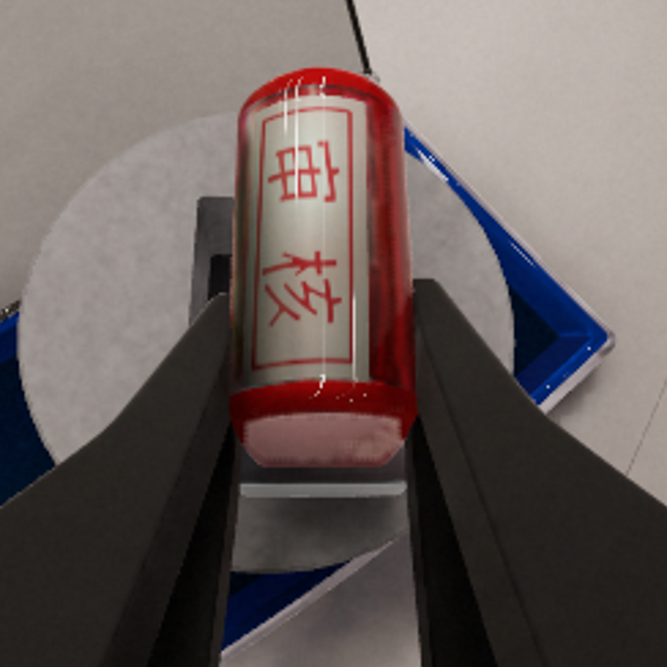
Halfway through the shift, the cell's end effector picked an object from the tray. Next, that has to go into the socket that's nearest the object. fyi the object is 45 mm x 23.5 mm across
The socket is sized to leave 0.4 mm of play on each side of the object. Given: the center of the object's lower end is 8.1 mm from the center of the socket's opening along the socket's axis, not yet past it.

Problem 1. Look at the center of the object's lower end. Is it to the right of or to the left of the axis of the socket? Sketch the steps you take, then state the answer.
Bottom at (320, 353), socket at (264, 327)
Gap along the axis ≈ 8.1 mm
Pushed straight in, it lands at (318, 363)
Its miss has a component of 54.2 px to the right
Scale that way ≈ 6.35 px/mm
Offset = 54.2 / 6.35 = 8.5 mm
So: Right

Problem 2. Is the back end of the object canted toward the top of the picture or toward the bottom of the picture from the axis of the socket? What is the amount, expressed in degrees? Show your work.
Bottom at (320, 353)
50 mm back along its center line: (321, 237)
If it were straight, that would be at (337, 253)
The difference has a component of 16.7 px toward the top of the picture
At about 8.9 px/mm, that's 16.7 / 8.9 = 1.9 mm
Its back end leans asin(1.9 / 50) = 2° that way, so its bottom points toward the bottom of the picture
So: Up, 2 deg

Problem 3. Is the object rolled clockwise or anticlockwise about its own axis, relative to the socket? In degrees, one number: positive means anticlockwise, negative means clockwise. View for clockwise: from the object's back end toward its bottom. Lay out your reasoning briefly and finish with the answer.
Across its bottom, its midline runs from (241, 352) to (399, 351)
Matched to the socket, that would run from (241, 351) to (399, 353)
So it's rolled about 1° anticlockwise
So: 1

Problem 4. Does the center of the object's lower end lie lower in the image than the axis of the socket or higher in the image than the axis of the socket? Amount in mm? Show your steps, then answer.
Bottom at (320, 353), socket at (264, 327)
Gap along the axis ≈ 8.1 mm
Pushed straight in, it lands at (318, 363)
Its miss has a component of 34.8 px toward the bottom of the picture
Scale that way ≈ 5.92 px/mm
Offset = 34.8 / 5.92 = 5.9 mm
So: Lower, 5.9 mm

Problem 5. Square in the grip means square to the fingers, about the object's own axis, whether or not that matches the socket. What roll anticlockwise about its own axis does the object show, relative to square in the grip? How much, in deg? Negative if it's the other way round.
1

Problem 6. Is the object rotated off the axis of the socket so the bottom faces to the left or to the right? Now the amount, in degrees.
Right, 2 deg

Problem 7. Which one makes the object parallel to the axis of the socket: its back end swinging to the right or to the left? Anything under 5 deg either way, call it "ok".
ok
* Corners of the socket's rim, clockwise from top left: (198, 195), (342, 200), (340, 468), (179, 461)
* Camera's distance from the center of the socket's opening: 16.0 cm
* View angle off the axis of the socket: 14 deg
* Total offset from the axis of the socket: 10.4 mm
